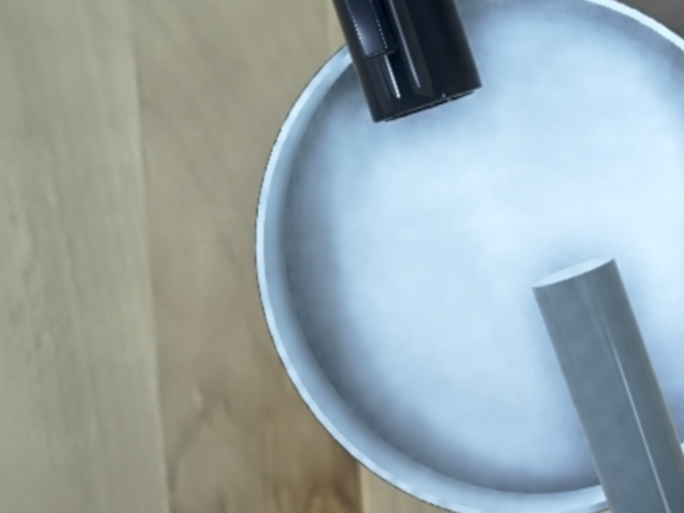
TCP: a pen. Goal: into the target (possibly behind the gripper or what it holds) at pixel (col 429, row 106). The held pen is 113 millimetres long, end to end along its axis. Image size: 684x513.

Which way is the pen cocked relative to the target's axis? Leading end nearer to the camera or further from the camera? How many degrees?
1.0° further
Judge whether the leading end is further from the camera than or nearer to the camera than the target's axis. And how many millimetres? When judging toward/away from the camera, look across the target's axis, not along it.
Hard to tell from this view: probably between 17.0 mm nearer and 4.0 mm nearer. A closer look or another angle would help.
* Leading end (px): [572, 271]
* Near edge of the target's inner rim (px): [427, 105]
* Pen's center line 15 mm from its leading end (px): [622, 412]
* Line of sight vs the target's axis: 87.9°
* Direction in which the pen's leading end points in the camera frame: [-0.33, -0.94, 0.03]
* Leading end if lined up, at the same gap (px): [490, 290]
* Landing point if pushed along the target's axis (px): [507, 77]
